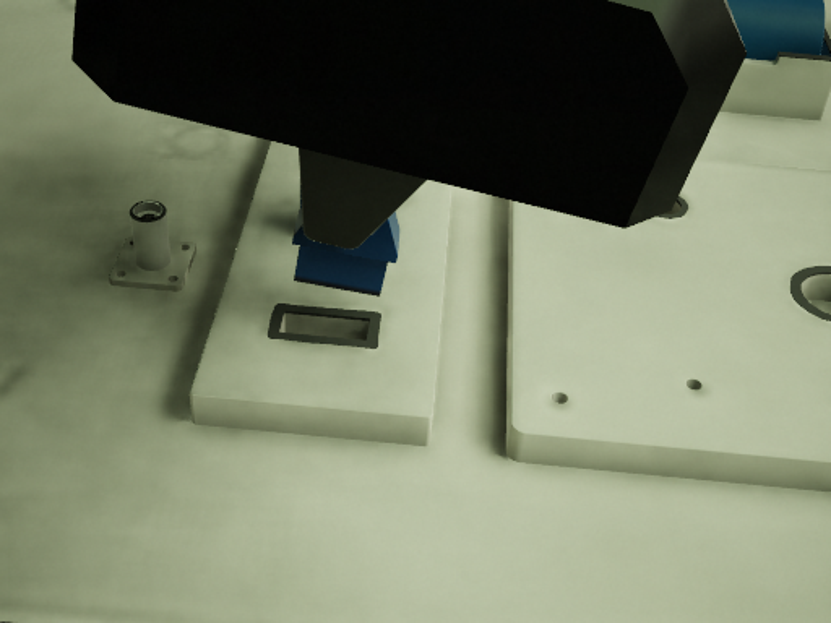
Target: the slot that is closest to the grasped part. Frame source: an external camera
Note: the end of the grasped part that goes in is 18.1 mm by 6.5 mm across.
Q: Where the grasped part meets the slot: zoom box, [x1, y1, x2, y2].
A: [230, 160, 450, 380]
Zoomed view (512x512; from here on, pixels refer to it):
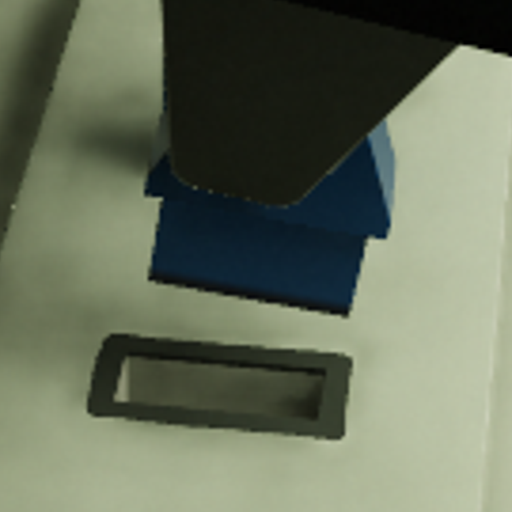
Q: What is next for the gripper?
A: Tilt the grasped part's top 8 deg to the left, pivoting on its lower end. Shift the grasped part 3 mm to the left and 2 mm away from the viewer. Then guide it straight in.
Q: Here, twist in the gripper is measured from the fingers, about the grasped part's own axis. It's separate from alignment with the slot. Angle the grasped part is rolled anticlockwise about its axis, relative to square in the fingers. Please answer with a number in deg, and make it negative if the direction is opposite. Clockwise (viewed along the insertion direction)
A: 1
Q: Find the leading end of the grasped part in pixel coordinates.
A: (252, 277)
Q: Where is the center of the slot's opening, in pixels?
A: (220, 385)
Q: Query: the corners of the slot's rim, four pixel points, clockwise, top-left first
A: (124, 349), (327, 369), (318, 421), (111, 401)
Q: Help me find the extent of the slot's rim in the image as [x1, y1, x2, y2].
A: [111, 349, 327, 421]
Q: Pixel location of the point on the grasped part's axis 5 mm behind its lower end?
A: (261, 233)
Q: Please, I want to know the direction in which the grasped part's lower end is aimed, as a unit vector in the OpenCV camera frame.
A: [-0.20, 0.75, 0.63]
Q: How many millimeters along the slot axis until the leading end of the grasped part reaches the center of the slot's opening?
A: 15 mm
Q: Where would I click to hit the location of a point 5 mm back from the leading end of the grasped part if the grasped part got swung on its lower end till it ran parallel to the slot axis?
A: (253, 233)
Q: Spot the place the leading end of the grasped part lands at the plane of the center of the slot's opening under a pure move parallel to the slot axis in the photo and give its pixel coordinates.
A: (249, 399)
